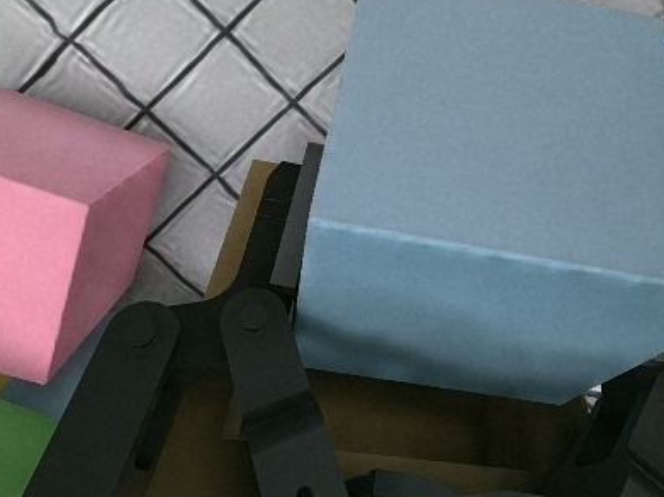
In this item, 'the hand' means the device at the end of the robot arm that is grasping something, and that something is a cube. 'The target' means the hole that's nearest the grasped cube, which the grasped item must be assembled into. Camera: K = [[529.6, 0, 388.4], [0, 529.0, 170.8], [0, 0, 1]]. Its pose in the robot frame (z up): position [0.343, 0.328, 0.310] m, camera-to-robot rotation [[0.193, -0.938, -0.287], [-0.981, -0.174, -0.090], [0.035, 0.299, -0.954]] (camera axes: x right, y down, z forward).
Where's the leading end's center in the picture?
[434, 263]

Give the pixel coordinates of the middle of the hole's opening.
[394, 314]

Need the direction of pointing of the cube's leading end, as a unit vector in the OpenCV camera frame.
[-0.18, 0.58, 0.79]

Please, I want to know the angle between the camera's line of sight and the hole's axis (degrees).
36°

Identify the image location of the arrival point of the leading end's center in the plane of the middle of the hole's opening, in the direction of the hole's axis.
[427, 280]

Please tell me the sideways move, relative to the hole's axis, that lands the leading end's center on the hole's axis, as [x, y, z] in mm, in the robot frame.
[-5.4, 9.7, 12.5]

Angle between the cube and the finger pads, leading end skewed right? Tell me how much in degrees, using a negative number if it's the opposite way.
1

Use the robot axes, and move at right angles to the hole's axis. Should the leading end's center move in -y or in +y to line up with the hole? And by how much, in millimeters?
+y, 9.7 mm

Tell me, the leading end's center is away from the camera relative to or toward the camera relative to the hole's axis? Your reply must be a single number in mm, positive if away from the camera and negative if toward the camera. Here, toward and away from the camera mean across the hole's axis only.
15.8

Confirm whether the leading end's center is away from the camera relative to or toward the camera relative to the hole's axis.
Away

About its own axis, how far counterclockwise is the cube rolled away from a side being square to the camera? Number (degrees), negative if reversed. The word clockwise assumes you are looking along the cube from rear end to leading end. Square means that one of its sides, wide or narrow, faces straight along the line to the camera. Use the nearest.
23

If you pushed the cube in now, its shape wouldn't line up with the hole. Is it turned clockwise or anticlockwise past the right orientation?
It's turned clockwise past it.

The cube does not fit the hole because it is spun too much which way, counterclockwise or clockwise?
clockwise

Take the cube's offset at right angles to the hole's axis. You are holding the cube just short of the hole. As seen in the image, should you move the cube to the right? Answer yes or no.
No

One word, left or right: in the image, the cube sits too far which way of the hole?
right

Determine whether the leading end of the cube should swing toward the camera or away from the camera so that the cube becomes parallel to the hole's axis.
Toward

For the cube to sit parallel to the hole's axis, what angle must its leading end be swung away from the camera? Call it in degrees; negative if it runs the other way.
-12

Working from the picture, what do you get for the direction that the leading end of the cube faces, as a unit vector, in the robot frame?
[-0.81, 0.00, -0.59]
